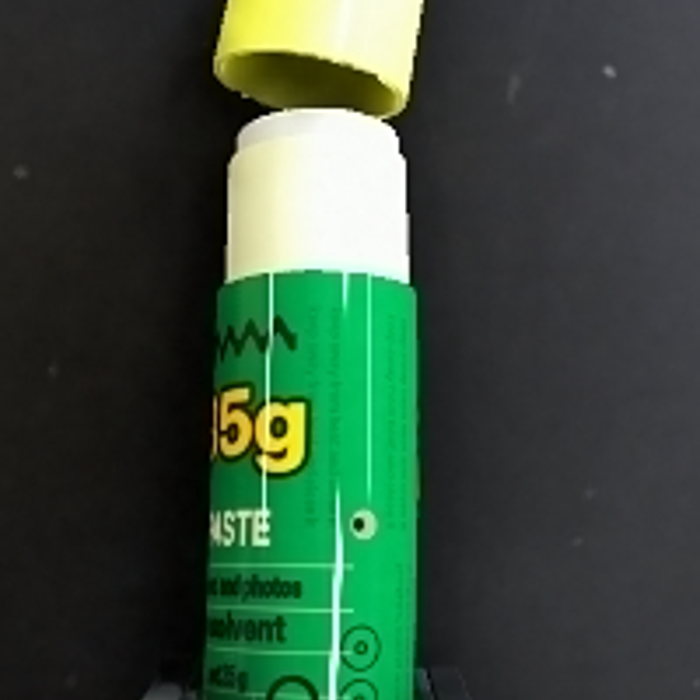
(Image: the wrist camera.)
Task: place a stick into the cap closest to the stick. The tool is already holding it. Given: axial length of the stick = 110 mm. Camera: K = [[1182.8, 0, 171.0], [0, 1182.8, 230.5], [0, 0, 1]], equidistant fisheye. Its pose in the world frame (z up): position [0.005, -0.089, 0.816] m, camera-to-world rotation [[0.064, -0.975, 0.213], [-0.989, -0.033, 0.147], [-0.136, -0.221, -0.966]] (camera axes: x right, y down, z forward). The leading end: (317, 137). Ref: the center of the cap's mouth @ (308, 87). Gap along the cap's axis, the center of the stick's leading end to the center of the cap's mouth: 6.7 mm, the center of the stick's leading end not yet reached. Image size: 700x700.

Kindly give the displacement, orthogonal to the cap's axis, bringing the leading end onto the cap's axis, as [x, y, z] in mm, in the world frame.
[0.4, 2.4, 3.4]
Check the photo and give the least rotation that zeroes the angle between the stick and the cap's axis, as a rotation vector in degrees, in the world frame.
[-1, -5, -11]
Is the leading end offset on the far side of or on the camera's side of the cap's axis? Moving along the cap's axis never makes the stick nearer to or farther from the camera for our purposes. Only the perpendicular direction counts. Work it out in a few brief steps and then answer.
Leading end at (317, 137), cap at (308, 87)
Gap along the axis ≈ 6.7 mm
Pushed straight in, it lands at (324, 97)
Its miss has a component of 6.5 px away from the camera
Scale that way ≈ 2.06 px/mm
Offset = 6.5 / 2.06 = 3.2 mm
Answer: Far side
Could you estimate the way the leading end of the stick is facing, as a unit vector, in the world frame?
[1.00, 0.04, -0.08]
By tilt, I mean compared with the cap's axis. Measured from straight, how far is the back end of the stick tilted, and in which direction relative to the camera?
6°, toward the camera
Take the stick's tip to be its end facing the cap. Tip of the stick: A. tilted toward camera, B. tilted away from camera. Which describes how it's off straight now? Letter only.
B
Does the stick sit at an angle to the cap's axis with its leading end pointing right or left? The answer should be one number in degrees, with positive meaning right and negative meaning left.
-10
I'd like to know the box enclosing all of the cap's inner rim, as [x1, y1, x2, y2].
[222, 52, 396, 119]
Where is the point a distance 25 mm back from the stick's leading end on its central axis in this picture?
(316, 295)
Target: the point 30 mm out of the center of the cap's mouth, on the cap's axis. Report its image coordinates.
(270, 277)
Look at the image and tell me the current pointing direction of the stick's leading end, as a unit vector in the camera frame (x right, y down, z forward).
[0.04, -0.95, 0.30]
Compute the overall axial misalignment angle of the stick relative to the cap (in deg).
12
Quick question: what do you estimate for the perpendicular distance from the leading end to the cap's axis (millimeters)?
4.2
